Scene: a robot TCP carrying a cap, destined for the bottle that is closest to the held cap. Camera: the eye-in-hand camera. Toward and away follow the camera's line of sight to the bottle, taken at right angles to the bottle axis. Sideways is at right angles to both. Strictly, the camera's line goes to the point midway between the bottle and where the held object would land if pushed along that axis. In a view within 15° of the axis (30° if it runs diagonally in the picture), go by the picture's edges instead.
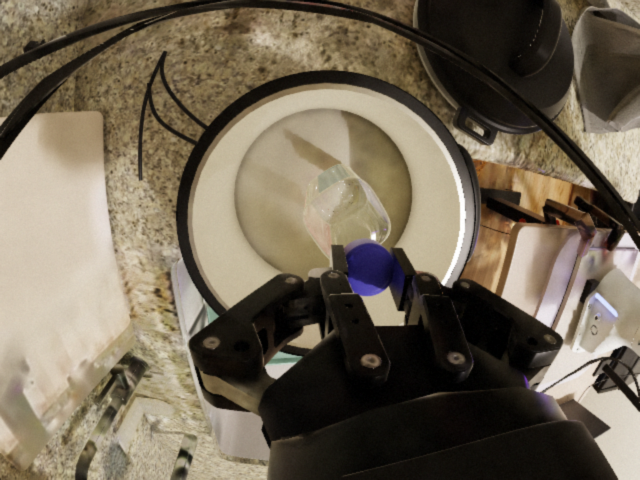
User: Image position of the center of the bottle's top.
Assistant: (355, 244)
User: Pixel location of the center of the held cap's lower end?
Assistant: (363, 263)
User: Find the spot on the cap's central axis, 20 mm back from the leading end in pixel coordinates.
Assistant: (369, 272)
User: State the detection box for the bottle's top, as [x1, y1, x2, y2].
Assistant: [336, 225, 375, 262]
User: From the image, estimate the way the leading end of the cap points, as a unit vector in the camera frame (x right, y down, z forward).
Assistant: [-0.02, -0.15, 0.99]
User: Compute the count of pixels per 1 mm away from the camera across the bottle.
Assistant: 1.4
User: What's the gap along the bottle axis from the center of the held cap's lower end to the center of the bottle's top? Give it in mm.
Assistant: 14 mm
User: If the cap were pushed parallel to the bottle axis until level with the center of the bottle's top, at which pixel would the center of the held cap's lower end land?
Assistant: (360, 254)
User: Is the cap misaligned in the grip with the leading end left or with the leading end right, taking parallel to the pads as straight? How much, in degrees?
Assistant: left, 1°
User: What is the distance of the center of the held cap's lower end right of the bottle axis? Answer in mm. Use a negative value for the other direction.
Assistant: 1
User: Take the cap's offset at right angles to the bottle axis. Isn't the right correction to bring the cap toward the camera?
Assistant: Yes
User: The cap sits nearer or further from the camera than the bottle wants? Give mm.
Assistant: Further, 8 mm.
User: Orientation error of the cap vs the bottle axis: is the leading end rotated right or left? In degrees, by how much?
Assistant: left, 4°
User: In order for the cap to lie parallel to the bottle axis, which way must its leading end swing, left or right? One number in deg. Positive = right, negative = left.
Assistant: 4
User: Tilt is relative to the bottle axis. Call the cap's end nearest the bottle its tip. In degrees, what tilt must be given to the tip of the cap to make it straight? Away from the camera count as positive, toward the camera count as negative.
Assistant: -11°
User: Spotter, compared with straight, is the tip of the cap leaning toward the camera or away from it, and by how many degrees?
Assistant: Away from the camera, 11°
